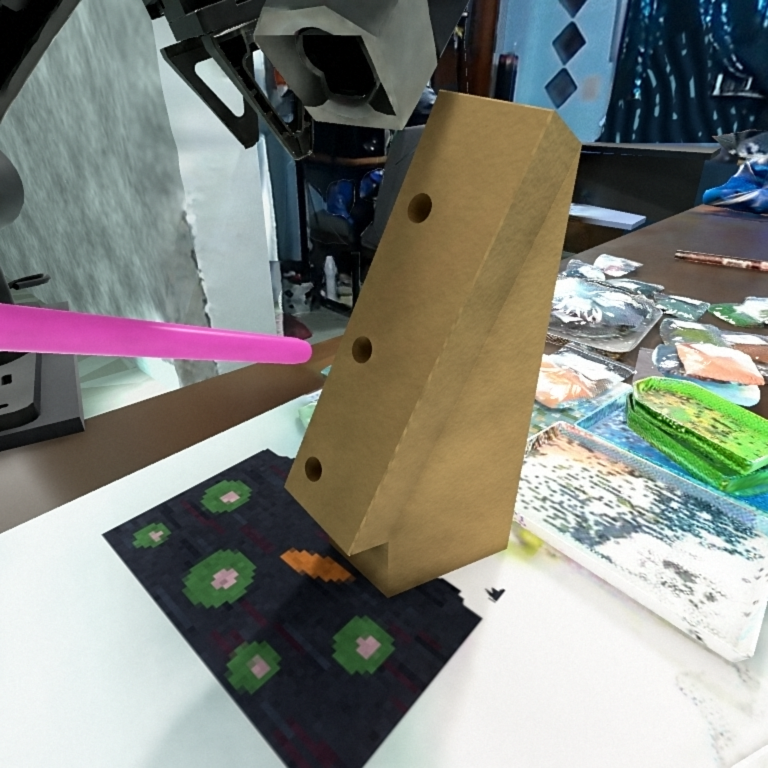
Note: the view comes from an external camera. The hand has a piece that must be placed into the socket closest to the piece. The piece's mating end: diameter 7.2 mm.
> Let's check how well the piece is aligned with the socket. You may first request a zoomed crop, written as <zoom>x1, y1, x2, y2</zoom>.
<zoom>200, 270, 420, 490</zoom>
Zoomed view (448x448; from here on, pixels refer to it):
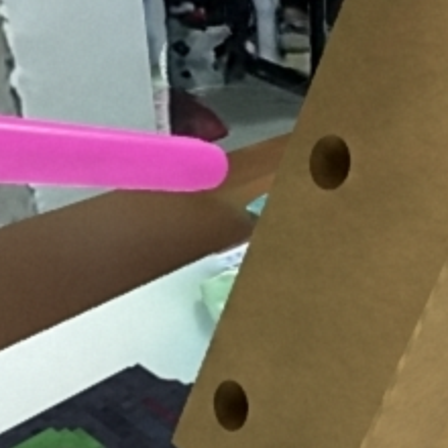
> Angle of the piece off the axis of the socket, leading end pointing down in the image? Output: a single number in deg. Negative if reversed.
0
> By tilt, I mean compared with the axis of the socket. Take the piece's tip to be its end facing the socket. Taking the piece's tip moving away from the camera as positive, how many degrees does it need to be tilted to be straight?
-10°
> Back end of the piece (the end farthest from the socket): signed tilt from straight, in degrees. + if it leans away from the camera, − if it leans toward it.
-10°
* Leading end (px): [210, 166]
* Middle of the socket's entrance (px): [329, 162]
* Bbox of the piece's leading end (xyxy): [192, 143, 228, 189]
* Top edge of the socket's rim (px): [332, 134]
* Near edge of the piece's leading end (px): [228, 168]
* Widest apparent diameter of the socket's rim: 56 px
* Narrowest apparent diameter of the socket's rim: 41 px
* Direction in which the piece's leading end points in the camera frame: [0.49, -0.01, 0.87]
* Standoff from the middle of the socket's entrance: 24.0 mm
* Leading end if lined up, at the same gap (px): [213, 149]
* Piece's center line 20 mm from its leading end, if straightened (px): [86, 154]
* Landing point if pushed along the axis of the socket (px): [327, 177]
